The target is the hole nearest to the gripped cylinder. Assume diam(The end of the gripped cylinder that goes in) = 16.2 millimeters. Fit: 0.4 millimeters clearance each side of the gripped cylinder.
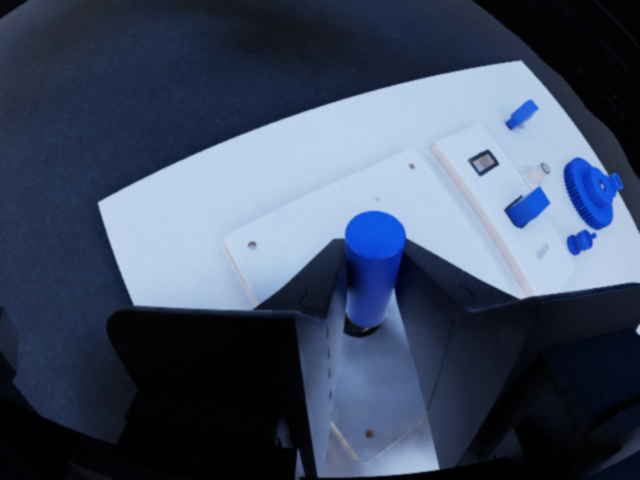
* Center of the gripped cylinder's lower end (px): [366, 309]
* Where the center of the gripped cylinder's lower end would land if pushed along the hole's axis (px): [362, 311]
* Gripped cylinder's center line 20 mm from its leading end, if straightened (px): [385, 301]

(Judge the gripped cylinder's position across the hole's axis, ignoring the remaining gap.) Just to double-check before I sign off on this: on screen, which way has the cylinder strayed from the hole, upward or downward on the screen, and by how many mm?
Downward, 0.7 mm
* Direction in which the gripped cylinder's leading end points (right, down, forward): [0.08, 0.59, 0.80]
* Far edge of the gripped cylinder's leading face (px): [384, 301]

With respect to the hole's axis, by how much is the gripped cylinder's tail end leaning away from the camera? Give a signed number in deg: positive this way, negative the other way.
-8

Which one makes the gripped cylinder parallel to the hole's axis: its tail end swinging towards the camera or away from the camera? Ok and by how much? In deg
8° away

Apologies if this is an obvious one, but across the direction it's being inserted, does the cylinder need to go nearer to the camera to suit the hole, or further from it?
nearer

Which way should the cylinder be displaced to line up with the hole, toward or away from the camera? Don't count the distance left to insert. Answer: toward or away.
toward
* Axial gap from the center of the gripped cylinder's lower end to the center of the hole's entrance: 4.7 mm

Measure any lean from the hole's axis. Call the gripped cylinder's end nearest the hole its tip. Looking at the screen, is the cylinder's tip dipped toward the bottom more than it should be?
Yes

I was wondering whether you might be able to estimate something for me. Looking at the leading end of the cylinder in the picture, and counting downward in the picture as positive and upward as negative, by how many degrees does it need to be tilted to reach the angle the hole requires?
-21°
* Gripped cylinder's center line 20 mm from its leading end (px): [369, 286]
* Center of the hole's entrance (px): [358, 311]
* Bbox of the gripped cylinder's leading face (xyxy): [346, 291, 386, 328]
